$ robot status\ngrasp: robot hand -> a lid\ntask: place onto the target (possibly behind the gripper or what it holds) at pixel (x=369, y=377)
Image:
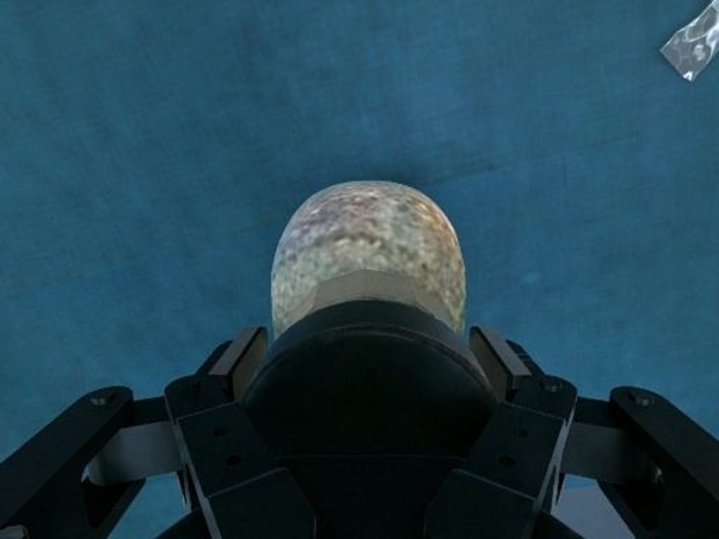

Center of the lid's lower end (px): [368, 409]
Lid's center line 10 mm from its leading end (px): [369, 431]
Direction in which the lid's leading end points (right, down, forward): [0.01, -0.24, 0.97]
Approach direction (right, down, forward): [0.01, -0.38, 0.92]
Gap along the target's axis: 14 mm
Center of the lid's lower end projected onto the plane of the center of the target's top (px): [368, 378]
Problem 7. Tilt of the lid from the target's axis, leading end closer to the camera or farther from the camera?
Farther
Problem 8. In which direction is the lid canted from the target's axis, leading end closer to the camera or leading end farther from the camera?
Farther
